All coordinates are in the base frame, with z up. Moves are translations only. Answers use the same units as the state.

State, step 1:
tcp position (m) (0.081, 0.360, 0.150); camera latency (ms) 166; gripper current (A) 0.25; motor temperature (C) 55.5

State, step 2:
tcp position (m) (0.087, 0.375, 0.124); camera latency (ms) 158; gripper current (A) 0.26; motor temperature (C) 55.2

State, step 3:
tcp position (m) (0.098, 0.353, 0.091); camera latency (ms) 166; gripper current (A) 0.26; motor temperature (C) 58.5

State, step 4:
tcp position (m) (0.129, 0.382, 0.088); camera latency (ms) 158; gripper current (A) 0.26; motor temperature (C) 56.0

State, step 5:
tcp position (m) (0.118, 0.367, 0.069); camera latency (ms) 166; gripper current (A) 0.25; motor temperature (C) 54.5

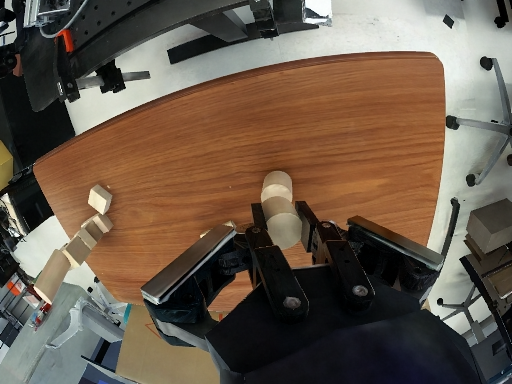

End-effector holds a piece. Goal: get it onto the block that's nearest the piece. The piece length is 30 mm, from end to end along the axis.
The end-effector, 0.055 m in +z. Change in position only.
(0.000, 0.000, 0.055)
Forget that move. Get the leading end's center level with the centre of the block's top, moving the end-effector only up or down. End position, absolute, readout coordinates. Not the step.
(0.118, 0.367, 0.038)
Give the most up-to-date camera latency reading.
166 ms
